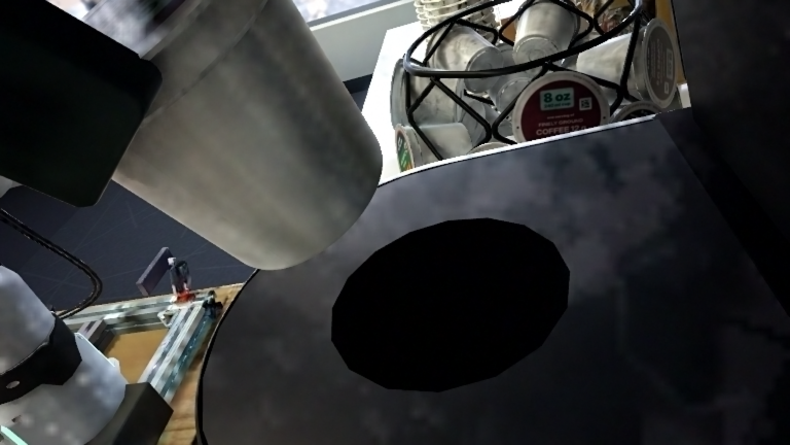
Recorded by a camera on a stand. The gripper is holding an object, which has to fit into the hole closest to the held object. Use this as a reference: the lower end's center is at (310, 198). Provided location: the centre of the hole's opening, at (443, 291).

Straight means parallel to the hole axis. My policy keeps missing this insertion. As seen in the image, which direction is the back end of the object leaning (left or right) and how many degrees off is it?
Left, 16 degrees
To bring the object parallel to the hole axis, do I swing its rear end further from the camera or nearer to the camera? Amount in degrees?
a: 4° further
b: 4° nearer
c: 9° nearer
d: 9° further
d
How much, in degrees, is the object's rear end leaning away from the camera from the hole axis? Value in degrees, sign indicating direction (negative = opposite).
-9
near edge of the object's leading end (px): (329, 254)
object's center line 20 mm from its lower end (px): (243, 129)
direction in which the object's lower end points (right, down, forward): [0.49, 0.58, 0.65]
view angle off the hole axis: 49°
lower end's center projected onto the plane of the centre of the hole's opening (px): (363, 316)
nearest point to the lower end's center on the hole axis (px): (403, 168)
